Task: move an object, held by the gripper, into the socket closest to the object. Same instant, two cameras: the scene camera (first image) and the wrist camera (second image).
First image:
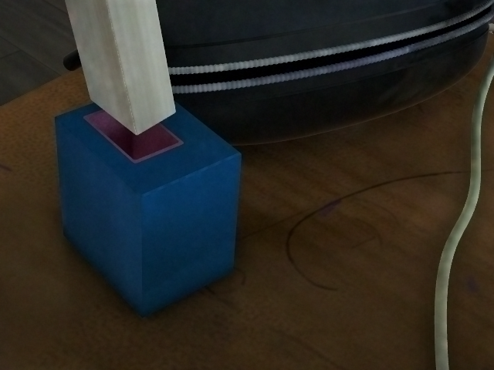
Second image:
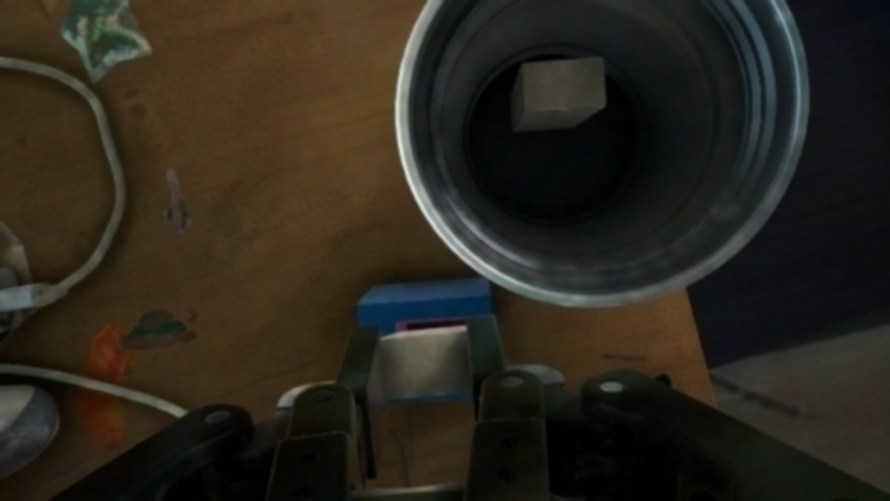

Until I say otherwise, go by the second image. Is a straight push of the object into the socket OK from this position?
No. Swing the object's tail end 10° toward the bottom of the picture, pivoting on its leading end. Then push it straight in.
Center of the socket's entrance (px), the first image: [132, 129]
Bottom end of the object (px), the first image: [132, 106]
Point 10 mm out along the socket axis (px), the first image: [132, 102]
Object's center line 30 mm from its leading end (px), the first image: [114, 22]
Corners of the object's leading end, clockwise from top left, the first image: [89, 100], [129, 78], [177, 112], [136, 136]
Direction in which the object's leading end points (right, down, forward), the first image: [0.09, 0.72, 0.69]
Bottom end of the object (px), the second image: [437, 350]
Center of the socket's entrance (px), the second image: [438, 344]
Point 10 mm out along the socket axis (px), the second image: [436, 350]
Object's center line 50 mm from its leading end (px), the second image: [430, 359]
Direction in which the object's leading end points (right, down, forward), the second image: [0.03, 0.08, 1.00]
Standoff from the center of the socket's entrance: 9 mm
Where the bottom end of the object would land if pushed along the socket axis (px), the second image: [438, 344]
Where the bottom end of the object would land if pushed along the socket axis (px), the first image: [133, 129]

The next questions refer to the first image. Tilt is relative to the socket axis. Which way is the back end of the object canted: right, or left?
It's canted left.

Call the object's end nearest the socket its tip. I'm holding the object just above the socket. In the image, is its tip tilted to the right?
Yes
